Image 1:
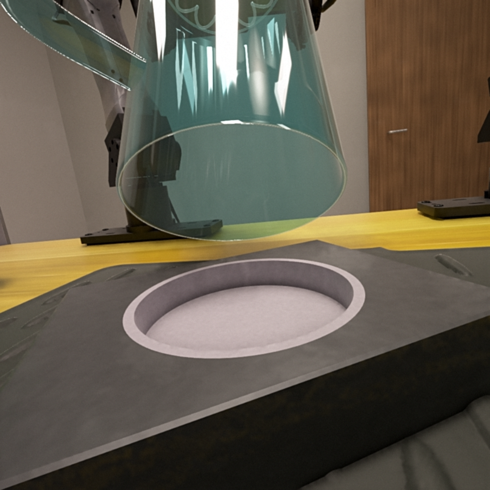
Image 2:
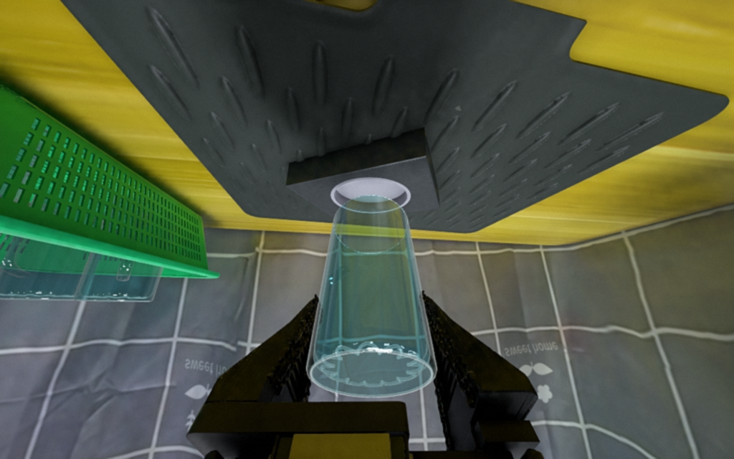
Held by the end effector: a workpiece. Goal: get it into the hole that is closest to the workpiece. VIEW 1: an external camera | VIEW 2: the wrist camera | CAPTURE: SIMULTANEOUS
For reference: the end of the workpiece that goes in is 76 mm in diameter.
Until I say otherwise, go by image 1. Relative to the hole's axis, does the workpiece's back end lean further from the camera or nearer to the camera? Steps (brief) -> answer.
If it were straight, the workpiece would be seen about 86° from end-on
It's seen about 119° from end-on
Its back end leans 119 - 86 = 33° further from the camera, so its leading end points nearer to the camera
Answer: further
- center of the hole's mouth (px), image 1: [243, 290]
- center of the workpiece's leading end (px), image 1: [234, 201]
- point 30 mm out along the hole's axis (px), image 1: [233, 209]
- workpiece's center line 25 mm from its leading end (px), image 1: [231, 143]
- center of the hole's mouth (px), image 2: [370, 198]
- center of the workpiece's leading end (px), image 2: [370, 227]
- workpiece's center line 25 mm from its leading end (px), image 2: [370, 244]
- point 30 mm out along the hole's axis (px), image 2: [370, 225]
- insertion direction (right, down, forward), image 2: [0.02, -0.95, 0.31]
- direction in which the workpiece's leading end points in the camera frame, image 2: [0.01, -0.63, 0.78]
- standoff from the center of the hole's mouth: 32.7 mm
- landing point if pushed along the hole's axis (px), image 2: [371, 197]
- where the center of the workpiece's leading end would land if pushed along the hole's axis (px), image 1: [244, 289]
